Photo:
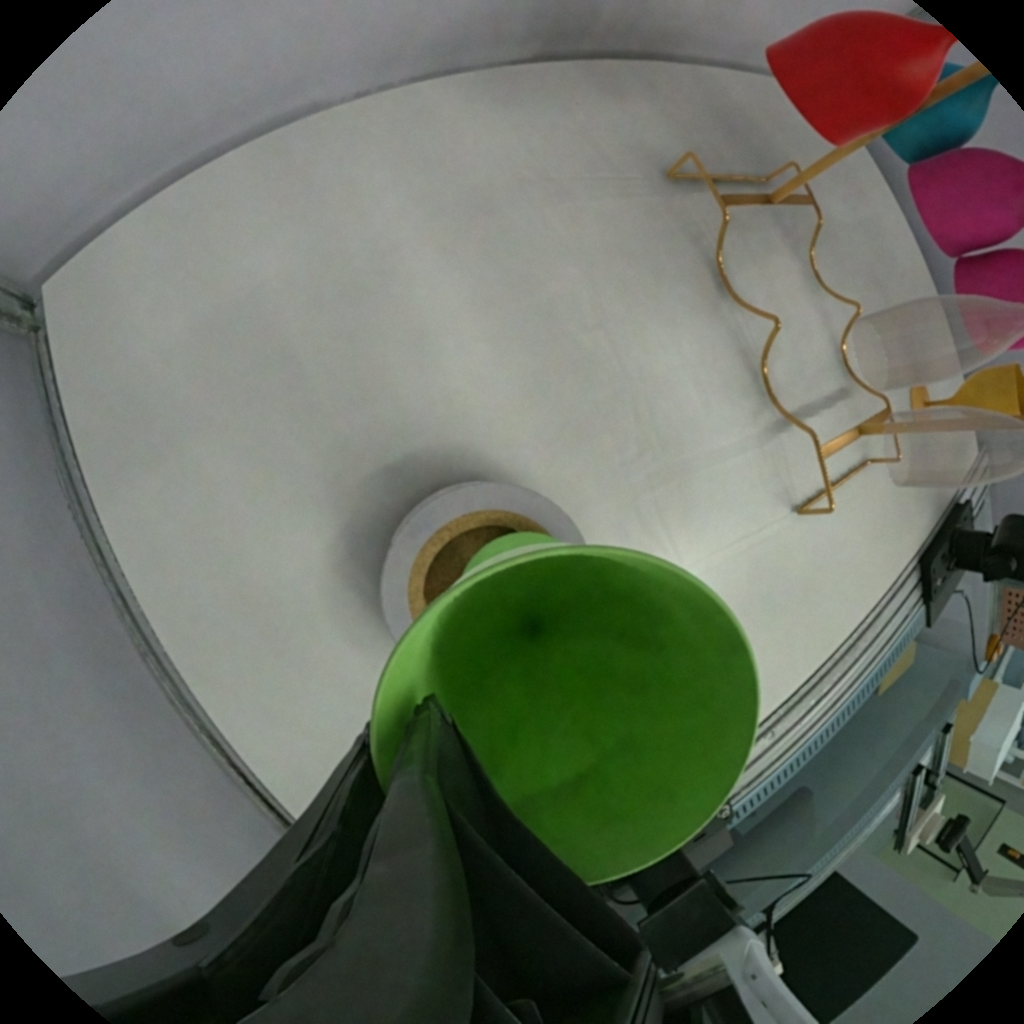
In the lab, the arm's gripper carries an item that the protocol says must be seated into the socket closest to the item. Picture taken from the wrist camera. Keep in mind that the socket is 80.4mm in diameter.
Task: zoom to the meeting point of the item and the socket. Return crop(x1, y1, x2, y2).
crop(370, 300, 890, 820)
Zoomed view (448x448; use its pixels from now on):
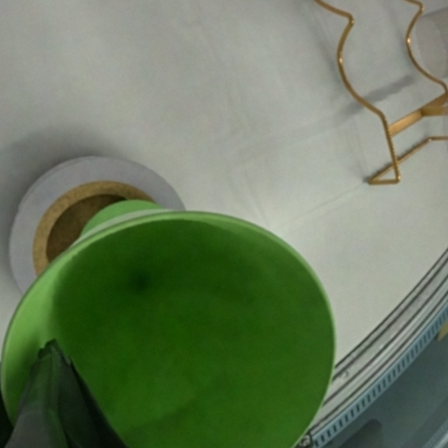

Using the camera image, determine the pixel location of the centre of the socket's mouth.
[104, 252]

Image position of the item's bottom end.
[134, 258]

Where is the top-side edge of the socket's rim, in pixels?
[104, 193]

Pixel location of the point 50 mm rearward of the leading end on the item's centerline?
[141, 276]

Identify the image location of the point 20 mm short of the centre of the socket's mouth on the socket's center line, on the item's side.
[110, 260]

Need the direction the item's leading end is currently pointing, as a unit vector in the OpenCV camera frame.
[-0.04, 0.01, 1.00]

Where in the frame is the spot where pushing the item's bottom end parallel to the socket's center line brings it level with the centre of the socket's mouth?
[127, 251]

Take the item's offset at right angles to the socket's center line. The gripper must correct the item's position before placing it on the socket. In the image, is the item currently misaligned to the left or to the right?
To the right

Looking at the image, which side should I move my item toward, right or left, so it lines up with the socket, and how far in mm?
Left, 16.0 mm

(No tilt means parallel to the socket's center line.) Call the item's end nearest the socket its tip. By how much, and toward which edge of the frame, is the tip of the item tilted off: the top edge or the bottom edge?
5° toward the bottom edge

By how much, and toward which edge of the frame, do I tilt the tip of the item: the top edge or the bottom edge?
5° toward the top edge

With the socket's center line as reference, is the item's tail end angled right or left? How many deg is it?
Left, 11 degrees

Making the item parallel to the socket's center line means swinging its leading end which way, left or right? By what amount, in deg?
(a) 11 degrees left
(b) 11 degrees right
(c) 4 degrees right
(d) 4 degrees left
a
